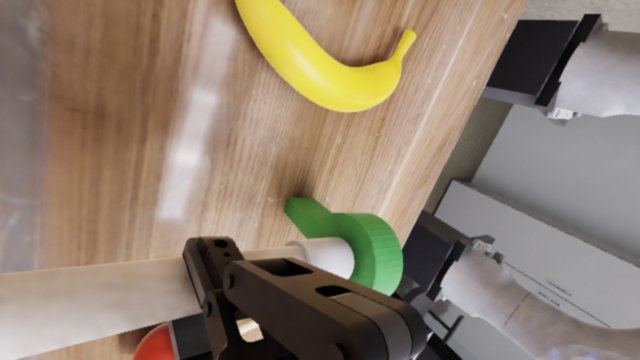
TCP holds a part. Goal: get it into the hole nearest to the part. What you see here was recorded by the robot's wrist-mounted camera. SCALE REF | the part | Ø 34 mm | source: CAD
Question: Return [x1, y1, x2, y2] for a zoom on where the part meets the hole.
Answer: [300, 210, 400, 310]
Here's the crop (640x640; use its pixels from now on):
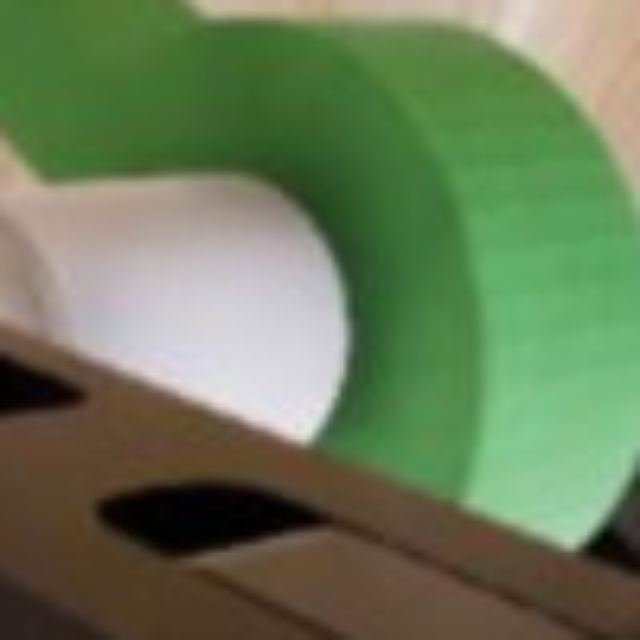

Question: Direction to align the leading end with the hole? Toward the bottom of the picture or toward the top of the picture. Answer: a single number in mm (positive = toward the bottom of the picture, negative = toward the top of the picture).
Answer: 0.4

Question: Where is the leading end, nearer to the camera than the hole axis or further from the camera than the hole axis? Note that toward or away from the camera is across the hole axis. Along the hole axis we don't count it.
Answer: Nearer

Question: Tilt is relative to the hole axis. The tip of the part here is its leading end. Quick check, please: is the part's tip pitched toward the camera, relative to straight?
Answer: No

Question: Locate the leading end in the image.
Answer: (234, 317)

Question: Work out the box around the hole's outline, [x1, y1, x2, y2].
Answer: [150, 177, 348, 466]

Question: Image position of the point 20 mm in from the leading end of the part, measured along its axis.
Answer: (120, 336)

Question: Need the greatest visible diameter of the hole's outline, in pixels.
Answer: 292 px

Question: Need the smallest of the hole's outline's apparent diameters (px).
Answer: 194 px

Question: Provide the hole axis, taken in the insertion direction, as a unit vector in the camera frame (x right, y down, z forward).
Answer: [0.75, 0.08, 0.65]

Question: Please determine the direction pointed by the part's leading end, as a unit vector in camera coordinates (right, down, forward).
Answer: [0.68, 0.10, 0.72]

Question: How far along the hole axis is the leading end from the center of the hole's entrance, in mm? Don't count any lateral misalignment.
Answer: 5.8 mm

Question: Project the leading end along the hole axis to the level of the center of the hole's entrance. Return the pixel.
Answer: (268, 311)

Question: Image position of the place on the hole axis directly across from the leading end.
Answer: (209, 324)

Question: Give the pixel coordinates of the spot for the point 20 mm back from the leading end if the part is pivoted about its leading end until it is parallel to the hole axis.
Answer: (107, 336)
